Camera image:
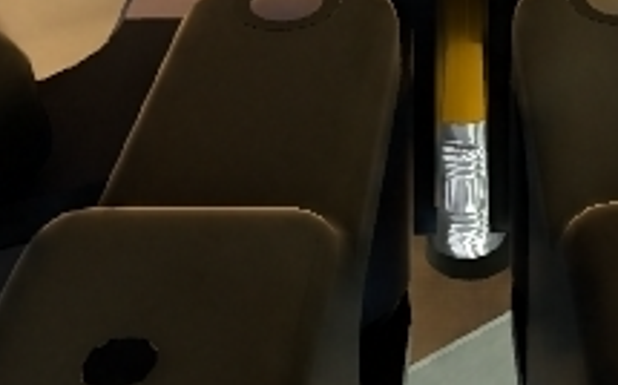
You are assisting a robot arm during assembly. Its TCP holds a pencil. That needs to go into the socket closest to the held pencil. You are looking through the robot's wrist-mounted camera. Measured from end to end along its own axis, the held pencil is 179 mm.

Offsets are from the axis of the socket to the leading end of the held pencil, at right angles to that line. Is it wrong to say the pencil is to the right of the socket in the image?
Yes
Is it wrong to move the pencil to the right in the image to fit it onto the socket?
No
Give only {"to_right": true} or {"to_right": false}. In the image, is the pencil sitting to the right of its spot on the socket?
{"to_right": false}
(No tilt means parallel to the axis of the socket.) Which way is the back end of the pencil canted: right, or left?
It's canted right.
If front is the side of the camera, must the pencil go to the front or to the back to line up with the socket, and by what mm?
To the back, 3.7 mm.
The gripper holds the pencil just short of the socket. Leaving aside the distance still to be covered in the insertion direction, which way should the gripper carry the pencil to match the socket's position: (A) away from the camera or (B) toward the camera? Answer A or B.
A
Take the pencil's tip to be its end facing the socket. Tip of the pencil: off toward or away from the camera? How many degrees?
Toward, 6.4°
